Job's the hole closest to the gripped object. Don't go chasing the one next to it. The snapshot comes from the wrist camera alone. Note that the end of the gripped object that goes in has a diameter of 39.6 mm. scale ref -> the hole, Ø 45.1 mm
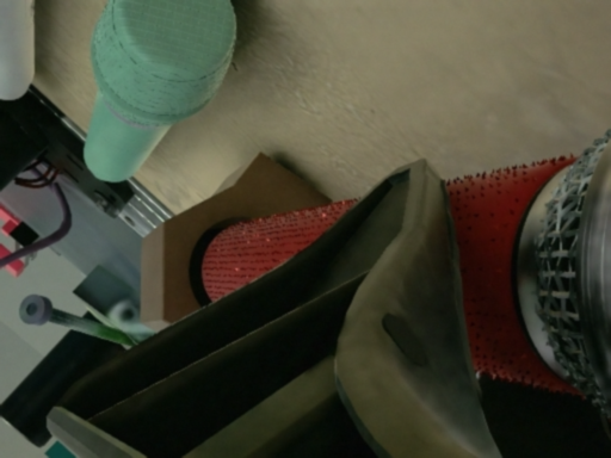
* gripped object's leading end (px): [247, 270]
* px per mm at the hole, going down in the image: 2.5
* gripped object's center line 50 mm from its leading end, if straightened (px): [293, 256]
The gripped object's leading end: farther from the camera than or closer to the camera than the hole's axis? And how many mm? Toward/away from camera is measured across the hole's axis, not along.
farther, 0.8 mm
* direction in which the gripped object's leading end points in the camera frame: [-0.38, 0.05, 0.92]
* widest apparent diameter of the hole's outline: 112 px
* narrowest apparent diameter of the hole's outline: 107 px
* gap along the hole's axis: 2.3 mm
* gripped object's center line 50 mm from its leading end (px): [293, 271]
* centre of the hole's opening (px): [244, 271]
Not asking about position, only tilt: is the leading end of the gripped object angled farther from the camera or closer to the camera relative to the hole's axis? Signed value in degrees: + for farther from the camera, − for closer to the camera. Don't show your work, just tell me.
1.4
